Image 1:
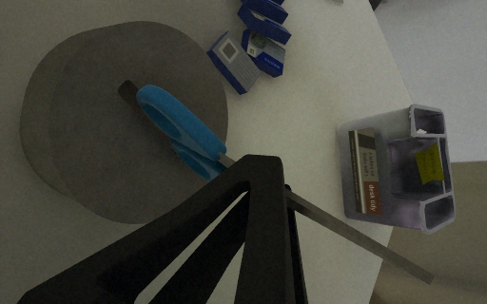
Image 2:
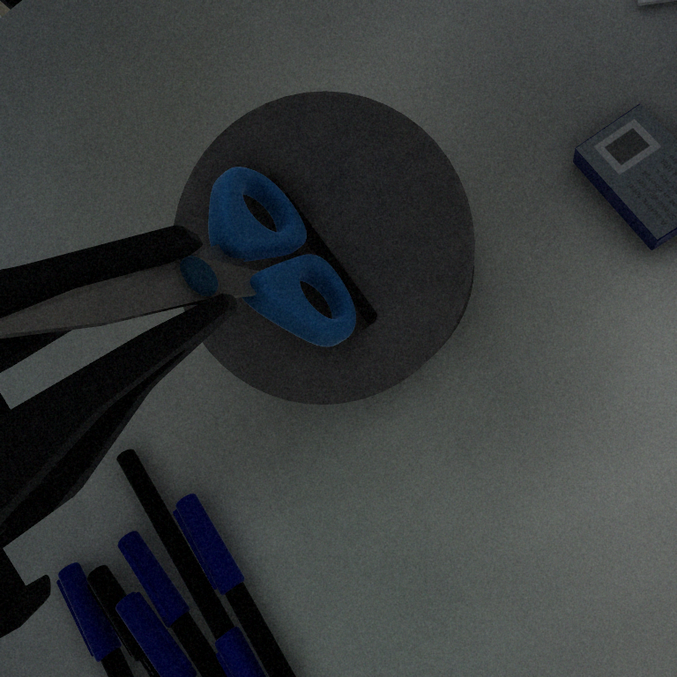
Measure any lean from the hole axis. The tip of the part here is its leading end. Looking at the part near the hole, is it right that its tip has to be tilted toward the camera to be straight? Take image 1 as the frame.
Yes
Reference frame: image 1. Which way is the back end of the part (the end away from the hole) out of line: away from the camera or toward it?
Toward it
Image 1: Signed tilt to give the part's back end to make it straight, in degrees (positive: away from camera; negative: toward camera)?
+5°
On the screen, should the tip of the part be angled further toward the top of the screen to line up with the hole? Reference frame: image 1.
No
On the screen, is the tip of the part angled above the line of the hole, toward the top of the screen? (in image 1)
Yes
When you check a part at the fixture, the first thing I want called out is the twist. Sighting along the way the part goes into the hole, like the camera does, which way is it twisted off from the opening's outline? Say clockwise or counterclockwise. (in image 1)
clockwise
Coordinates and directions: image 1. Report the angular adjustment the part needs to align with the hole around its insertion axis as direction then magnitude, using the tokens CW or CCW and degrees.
CCW 4
